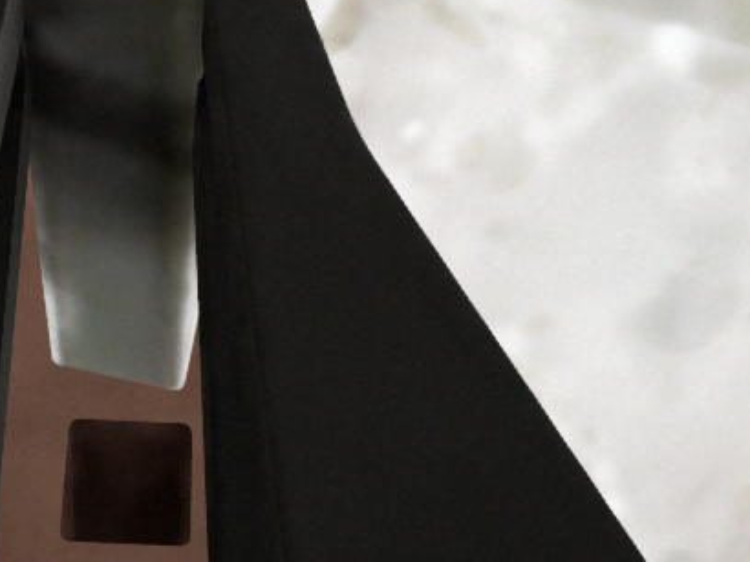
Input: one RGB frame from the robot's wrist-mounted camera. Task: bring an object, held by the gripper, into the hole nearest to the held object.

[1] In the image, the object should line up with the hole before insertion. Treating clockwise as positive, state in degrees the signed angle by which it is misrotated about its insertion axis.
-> +10°

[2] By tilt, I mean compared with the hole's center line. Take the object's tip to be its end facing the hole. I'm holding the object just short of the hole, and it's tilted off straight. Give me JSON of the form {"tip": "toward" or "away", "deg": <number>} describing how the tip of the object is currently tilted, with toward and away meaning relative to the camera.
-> {"tip": "away", "deg": 9}

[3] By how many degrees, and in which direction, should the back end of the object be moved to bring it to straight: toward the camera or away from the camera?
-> 9°, away from the camera

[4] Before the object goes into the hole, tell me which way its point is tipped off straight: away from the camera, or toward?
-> Away

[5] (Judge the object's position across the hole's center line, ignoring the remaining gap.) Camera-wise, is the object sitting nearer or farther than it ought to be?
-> farther

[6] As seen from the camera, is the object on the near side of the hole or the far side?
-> far
